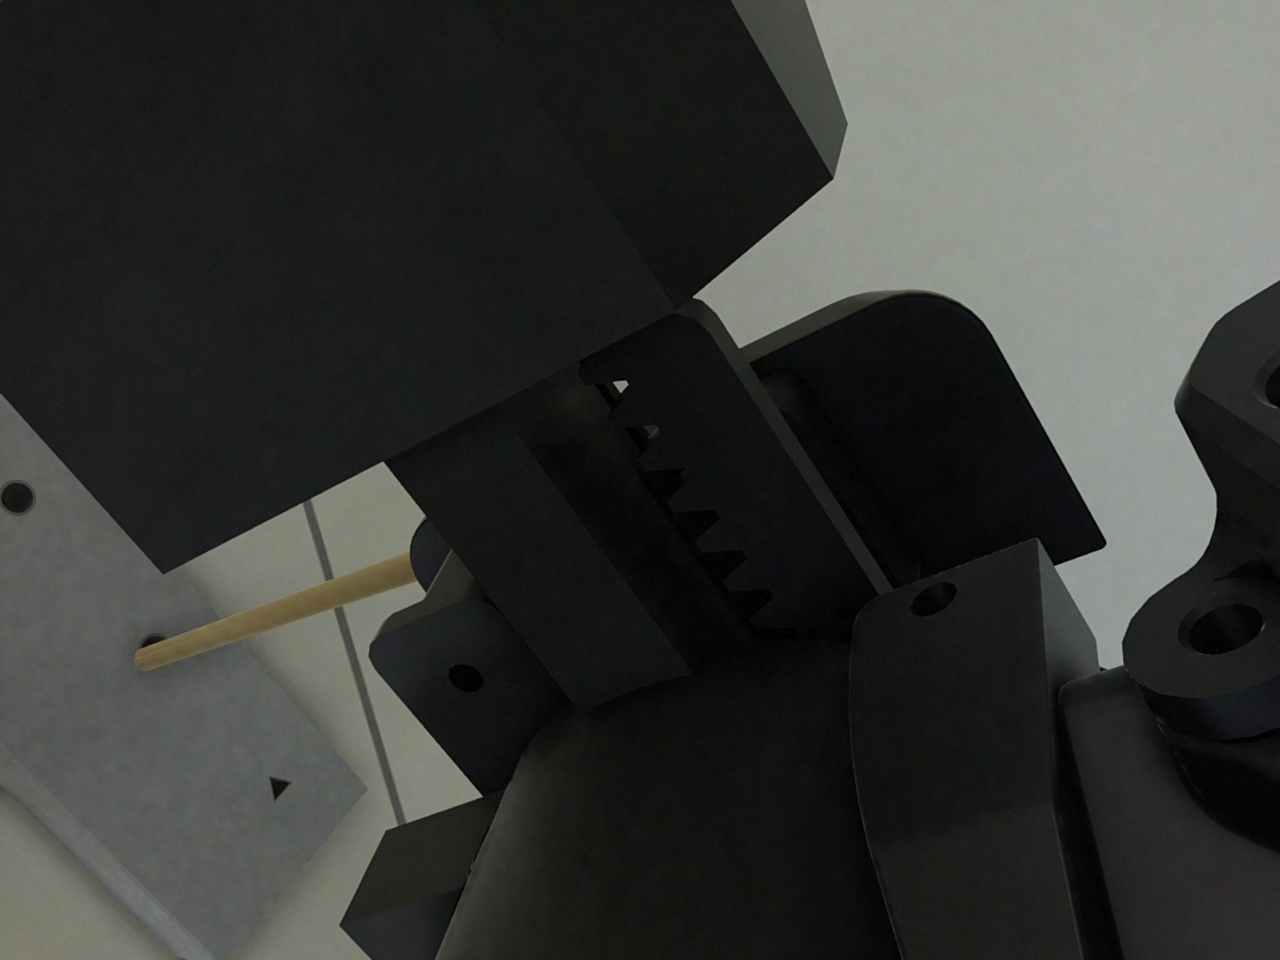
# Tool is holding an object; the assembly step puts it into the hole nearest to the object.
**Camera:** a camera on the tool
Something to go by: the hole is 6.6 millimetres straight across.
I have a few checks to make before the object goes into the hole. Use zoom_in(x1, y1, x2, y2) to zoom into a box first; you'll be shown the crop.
zoom_in(60, 590, 220, 750)
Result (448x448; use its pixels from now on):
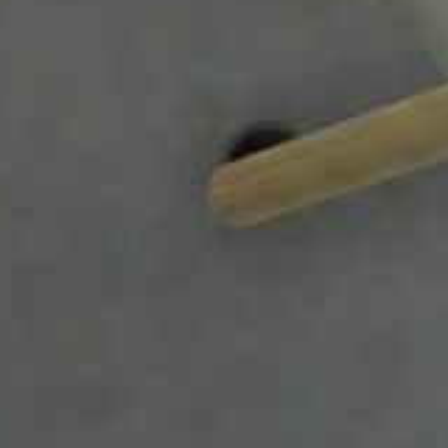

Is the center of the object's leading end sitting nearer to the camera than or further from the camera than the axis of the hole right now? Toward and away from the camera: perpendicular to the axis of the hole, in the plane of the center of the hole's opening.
Nearer

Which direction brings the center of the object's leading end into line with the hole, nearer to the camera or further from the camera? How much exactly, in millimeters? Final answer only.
Further, 7.1 mm

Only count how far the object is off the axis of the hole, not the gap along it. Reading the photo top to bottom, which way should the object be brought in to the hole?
Toward the top

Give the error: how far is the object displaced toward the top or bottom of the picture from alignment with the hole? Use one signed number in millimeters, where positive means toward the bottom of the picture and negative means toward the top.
+2.0 mm

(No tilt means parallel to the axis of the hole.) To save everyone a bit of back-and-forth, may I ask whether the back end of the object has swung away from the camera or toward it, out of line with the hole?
Away

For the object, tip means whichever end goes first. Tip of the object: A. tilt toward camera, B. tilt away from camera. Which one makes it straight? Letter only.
B

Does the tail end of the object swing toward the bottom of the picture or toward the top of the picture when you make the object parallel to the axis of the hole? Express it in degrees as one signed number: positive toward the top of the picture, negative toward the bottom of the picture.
-9

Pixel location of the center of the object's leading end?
(232, 196)

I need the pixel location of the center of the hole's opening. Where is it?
(266, 168)

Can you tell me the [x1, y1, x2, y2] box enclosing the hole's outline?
[226, 128, 305, 209]

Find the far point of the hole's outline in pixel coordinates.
(305, 166)

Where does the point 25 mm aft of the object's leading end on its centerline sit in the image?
(415, 132)

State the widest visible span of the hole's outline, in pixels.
82 px

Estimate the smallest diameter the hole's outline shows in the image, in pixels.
77 px

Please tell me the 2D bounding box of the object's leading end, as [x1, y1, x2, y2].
[202, 165, 260, 228]

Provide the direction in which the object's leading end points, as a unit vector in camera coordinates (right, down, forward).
[-0.77, 0.27, 0.58]

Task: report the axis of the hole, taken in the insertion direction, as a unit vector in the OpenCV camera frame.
[-0.69, 0.12, 0.71]

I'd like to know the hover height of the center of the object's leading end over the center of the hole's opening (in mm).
9.6 mm

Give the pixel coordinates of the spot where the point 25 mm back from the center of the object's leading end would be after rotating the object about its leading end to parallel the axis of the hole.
(376, 187)

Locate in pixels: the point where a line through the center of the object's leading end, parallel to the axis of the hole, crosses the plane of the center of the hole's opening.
(180, 199)
